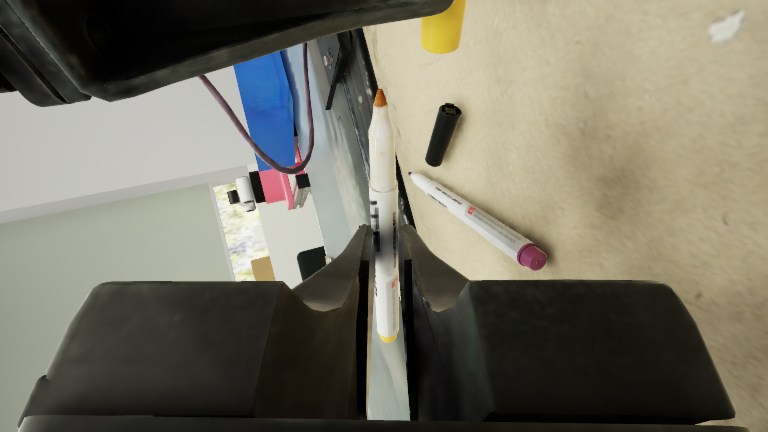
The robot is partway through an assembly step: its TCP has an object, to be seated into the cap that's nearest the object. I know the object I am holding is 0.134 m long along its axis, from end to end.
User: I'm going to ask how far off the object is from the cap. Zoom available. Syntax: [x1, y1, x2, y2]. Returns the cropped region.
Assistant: [290, 0, 560, 270]
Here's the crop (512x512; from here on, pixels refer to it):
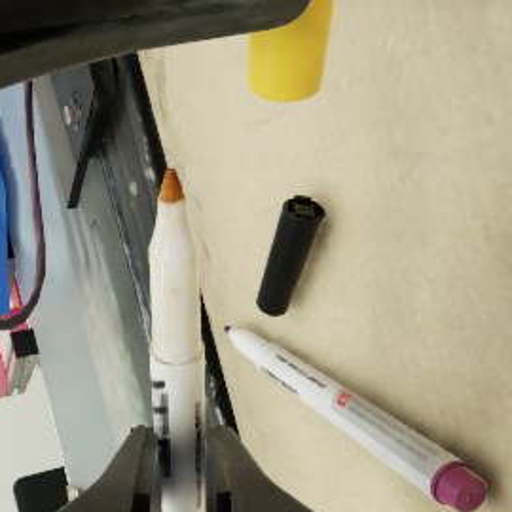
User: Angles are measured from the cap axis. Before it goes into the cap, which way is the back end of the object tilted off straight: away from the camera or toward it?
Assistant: The back end is tilted 9° toward the camera.
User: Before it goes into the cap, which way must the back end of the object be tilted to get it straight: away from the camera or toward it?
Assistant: The back end must be tilted 9° away from the camera.
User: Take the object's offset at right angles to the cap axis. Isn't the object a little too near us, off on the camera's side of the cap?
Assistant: Yes
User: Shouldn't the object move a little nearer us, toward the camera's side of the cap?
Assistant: No
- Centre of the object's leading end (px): (171, 168)
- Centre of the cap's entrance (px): (284, 82)
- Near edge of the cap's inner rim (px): (285, 100)
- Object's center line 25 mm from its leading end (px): (175, 308)
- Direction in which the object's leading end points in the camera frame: [-0.02, -0.73, -0.69]
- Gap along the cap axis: 8 mm
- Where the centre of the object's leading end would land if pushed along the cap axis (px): (169, 116)
